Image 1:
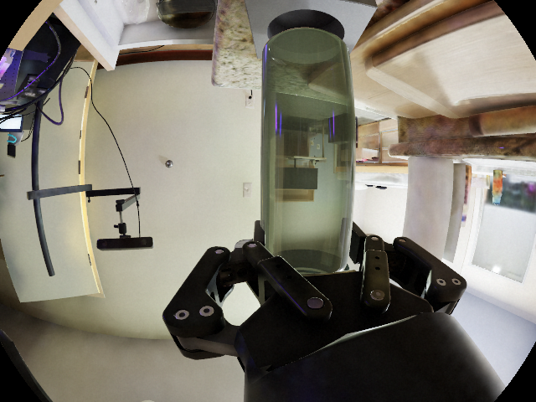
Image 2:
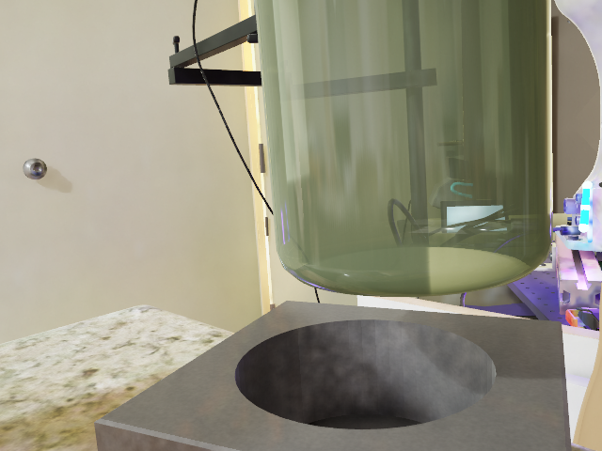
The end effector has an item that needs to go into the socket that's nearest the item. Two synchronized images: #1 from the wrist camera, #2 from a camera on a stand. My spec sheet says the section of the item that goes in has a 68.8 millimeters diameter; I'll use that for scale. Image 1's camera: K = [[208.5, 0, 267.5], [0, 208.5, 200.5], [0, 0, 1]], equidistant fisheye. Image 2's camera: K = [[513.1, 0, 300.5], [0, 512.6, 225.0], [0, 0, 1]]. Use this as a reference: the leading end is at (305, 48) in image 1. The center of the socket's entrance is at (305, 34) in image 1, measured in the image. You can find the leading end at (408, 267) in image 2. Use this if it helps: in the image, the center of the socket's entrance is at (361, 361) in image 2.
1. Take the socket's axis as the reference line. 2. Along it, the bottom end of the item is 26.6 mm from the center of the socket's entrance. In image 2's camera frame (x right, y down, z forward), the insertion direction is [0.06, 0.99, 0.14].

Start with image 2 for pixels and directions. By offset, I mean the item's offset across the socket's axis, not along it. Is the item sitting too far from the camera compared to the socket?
No
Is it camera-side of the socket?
Yes.
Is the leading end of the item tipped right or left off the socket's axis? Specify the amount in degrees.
1° right
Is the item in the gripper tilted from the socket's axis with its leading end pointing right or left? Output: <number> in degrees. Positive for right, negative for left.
+1
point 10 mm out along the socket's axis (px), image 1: (306, 42)
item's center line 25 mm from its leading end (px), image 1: (306, 74)
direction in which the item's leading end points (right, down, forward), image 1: [0.01, -0.99, -0.15]
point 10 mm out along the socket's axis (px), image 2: (359, 326)
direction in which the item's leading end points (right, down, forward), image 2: [0.08, 0.99, 0.14]
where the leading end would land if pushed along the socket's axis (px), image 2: (411, 363)
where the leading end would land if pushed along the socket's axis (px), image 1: (304, 25)
